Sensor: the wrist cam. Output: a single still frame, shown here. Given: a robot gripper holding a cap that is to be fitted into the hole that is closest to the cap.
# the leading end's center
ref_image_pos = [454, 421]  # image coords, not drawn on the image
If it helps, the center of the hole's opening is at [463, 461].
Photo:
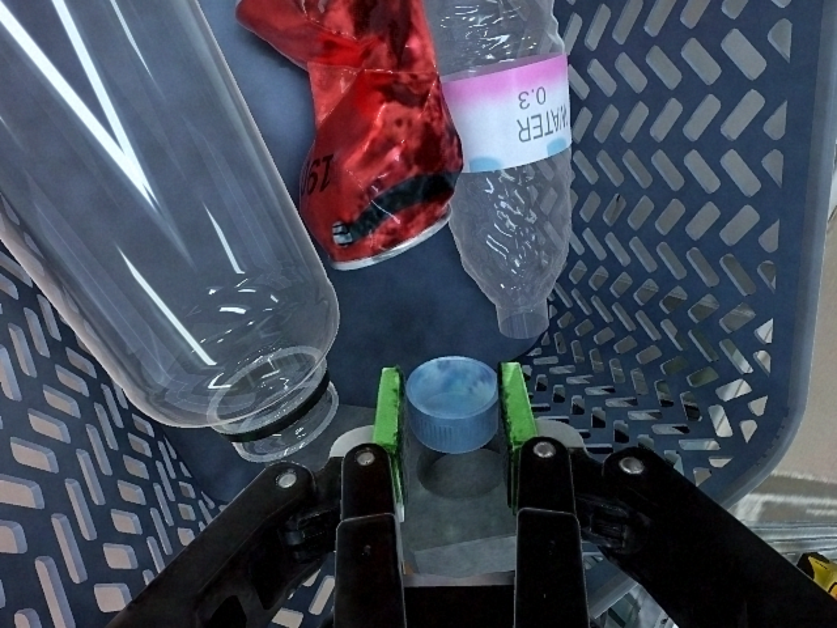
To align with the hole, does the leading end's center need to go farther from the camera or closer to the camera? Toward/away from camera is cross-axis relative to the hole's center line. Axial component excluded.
farther

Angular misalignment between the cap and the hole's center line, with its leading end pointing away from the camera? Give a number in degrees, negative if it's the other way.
8

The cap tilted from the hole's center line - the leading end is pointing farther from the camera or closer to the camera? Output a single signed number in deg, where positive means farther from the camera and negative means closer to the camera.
8

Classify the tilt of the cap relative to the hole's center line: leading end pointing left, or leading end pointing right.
left

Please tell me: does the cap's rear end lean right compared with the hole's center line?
yes
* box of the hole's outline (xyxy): [416, 428, 513, 499]
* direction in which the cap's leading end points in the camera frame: [0.07, 0.84, 0.54]
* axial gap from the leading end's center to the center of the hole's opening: 19.8 mm
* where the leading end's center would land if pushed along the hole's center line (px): [464, 465]
